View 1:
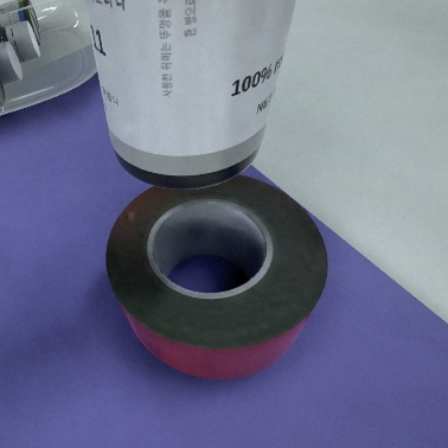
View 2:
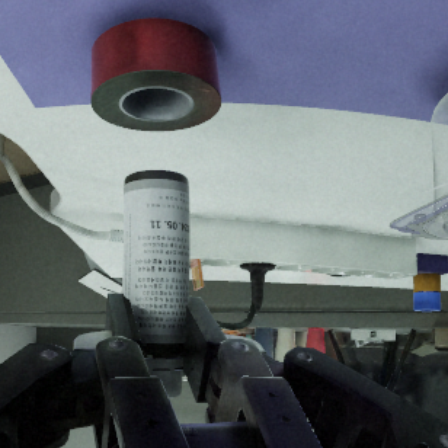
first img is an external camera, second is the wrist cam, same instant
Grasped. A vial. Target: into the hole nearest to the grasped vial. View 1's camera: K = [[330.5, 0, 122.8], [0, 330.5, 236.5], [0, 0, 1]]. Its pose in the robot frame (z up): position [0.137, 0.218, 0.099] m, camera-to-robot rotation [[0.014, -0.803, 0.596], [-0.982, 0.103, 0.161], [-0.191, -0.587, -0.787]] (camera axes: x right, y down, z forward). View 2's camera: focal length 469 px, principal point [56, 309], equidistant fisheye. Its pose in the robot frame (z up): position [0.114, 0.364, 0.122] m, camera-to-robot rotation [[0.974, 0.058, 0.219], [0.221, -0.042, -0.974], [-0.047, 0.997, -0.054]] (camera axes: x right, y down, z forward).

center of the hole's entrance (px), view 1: [207, 243]
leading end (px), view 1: [184, 144]
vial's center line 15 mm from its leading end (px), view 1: [186, 49]
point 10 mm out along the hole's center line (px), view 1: [207, 217]
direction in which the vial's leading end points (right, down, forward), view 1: [0.13, 0.62, 0.77]
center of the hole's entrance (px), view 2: [156, 105]
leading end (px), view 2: [156, 177]
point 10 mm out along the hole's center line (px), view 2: [157, 127]
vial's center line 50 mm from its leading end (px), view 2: [155, 315]
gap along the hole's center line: 32.7 mm
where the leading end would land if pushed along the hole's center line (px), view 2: [155, 99]
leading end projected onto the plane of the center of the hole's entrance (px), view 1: [190, 252]

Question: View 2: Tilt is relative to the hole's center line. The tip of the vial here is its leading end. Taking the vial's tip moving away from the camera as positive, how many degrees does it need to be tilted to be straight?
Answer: 4°

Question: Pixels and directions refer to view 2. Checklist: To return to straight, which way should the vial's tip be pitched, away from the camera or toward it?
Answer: The tip should be pitched 4° away from the camera.

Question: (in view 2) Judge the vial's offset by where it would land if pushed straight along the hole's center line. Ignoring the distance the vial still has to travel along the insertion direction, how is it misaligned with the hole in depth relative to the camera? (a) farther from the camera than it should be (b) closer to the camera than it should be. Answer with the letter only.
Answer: b

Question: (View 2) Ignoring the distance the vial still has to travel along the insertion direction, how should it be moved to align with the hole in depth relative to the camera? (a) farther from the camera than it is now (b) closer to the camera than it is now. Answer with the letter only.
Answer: a

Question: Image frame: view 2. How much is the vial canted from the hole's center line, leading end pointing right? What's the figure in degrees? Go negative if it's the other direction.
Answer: 0

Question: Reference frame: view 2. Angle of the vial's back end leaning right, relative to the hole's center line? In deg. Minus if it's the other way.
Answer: 0

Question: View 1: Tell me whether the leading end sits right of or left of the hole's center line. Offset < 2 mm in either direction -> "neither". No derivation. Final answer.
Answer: left
